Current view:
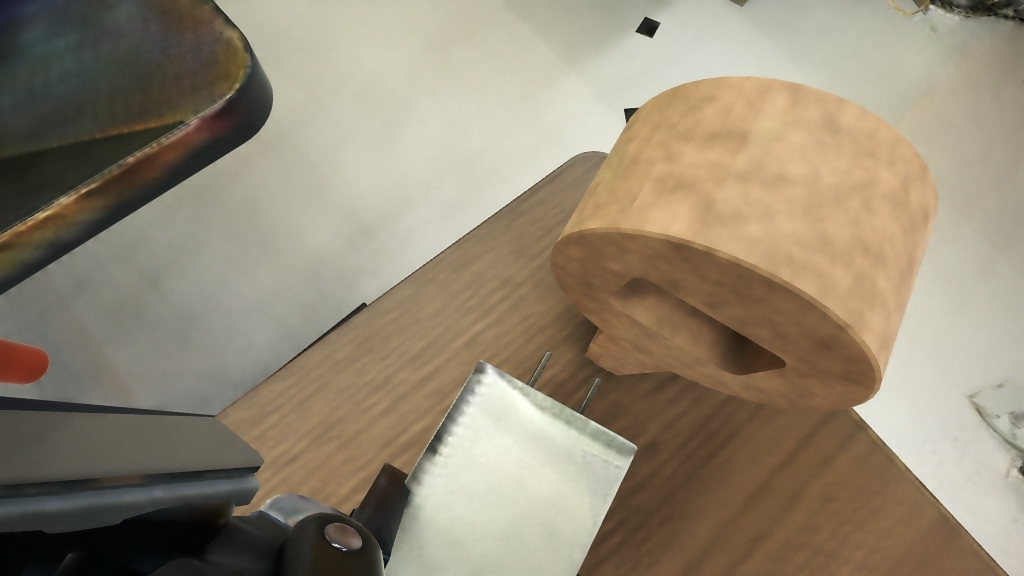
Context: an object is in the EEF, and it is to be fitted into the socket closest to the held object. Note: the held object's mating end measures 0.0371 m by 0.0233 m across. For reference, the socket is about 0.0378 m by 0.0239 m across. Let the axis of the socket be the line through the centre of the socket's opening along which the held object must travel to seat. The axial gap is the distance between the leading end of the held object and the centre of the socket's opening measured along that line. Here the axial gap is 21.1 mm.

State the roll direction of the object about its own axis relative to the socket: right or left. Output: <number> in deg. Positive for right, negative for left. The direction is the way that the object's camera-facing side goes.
-1
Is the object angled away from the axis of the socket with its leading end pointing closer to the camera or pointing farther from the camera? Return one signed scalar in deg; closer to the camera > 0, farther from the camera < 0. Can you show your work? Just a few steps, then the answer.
If it were straight, the object would be seen about 77° from end-on
It's seen about 82° from end-on
Its back end leans 82 - 77 = 5° farther from the camera, so its leading end points closer to the camera
Answer: 5
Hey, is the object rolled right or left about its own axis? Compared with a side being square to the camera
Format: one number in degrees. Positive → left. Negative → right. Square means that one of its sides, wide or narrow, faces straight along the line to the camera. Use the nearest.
-7
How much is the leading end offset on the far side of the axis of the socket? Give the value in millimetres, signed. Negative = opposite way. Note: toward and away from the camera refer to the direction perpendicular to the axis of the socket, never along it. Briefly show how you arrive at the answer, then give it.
Leading end at (572, 365), socket at (690, 329)
Gap along the axis ≈ 21.1 mm
Pushed straight in, it lands at (614, 288)
Its miss has a component of 5.2 px closer to the camera
Scale that way ≈ 1.62 px/mm
Offset = 5.2 / 1.62 = 3.2 mm
Answer: -3.2
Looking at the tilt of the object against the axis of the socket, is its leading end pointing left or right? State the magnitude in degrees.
right, 1 deg
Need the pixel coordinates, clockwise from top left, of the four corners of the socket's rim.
(604, 300), (637, 273), (795, 365), (733, 377)
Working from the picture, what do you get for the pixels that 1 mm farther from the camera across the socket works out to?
1.7
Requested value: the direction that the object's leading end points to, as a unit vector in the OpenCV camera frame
[0.50, -0.84, 0.21]
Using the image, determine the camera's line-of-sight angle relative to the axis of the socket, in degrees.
68 deg
